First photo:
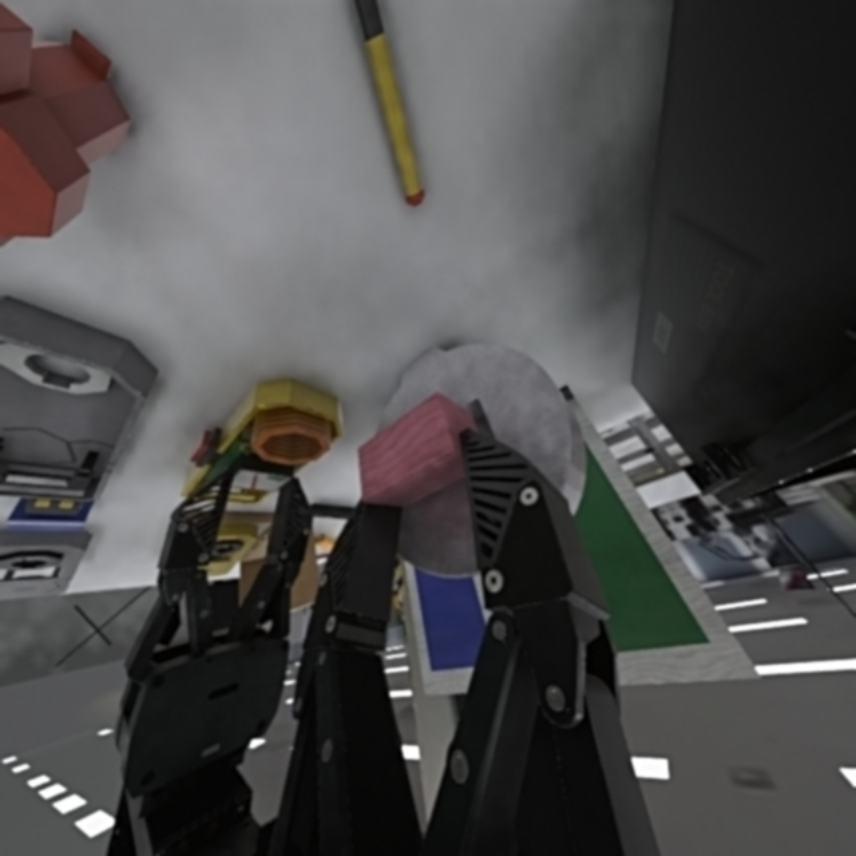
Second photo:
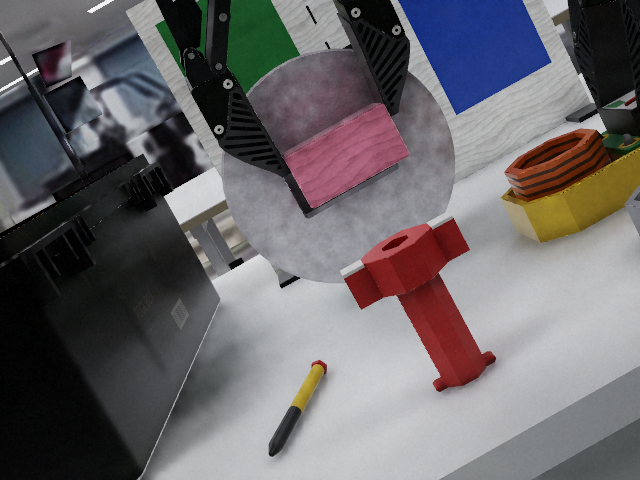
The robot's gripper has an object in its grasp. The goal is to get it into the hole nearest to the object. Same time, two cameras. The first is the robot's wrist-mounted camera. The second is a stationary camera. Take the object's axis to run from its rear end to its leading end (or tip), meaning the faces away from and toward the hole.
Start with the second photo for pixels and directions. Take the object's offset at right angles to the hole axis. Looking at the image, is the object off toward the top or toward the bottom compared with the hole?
It's off toward the top of the image.
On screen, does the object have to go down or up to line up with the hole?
Down
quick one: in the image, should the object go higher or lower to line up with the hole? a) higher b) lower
b
